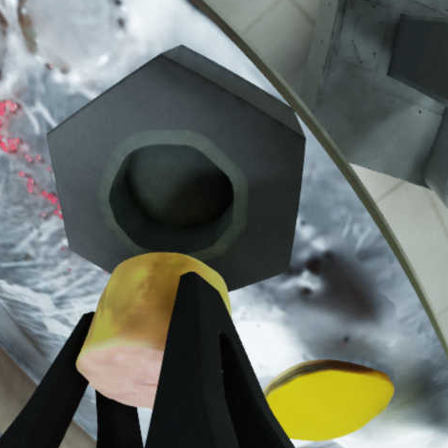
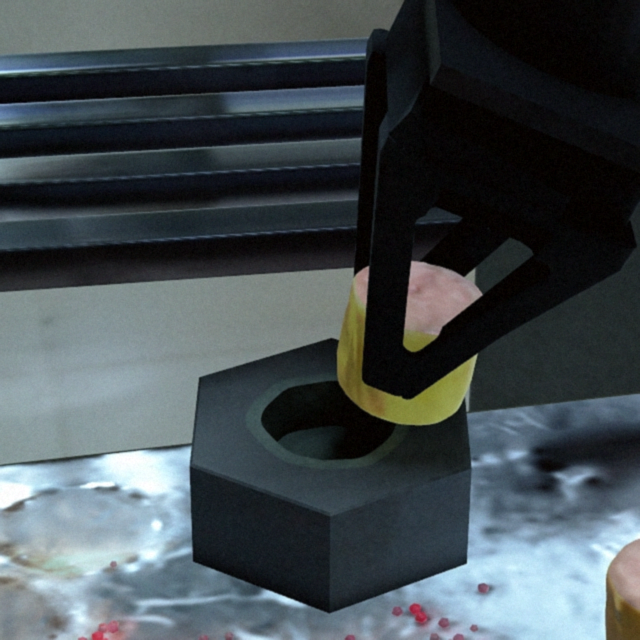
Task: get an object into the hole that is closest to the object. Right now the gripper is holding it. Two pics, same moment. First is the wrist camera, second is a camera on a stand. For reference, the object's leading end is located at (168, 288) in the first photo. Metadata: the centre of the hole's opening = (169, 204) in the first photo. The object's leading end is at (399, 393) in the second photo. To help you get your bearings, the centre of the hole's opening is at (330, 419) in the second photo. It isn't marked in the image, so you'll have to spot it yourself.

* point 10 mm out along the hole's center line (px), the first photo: (162, 221)
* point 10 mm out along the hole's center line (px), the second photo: (331, 390)
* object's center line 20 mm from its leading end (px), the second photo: (413, 332)
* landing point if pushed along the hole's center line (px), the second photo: (398, 437)
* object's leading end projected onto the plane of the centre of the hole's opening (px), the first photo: (177, 259)
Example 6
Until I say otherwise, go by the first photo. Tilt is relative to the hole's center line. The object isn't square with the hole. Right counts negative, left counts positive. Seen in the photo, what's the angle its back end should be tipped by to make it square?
8°
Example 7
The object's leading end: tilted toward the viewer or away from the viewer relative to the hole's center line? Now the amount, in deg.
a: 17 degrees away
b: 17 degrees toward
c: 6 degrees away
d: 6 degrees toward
d
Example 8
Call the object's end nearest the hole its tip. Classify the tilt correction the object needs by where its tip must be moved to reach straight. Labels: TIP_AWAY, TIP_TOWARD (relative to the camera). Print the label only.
TIP_AWAY
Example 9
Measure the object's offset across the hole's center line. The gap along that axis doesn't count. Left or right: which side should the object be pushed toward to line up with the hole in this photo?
left
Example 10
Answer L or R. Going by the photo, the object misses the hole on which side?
R
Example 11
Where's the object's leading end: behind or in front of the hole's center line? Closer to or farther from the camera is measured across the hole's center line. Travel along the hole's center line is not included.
behind
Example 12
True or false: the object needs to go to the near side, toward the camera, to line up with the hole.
True
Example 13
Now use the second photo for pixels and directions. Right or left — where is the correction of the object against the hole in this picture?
Left
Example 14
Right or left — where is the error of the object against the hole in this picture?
Right
